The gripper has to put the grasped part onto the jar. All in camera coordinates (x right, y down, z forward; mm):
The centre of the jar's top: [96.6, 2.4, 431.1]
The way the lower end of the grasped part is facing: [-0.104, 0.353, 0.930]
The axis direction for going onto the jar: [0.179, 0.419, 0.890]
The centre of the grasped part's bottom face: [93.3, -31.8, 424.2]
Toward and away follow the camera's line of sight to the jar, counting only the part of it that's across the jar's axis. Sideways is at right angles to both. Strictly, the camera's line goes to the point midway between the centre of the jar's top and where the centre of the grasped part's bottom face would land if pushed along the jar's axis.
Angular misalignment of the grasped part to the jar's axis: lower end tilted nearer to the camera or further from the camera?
Further
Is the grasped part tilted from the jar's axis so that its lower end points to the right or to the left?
Left
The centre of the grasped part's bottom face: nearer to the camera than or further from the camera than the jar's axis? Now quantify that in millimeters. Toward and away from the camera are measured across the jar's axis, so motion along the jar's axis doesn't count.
Further, 27.9 mm
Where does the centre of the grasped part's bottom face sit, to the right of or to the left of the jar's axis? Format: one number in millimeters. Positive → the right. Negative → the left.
-3.1
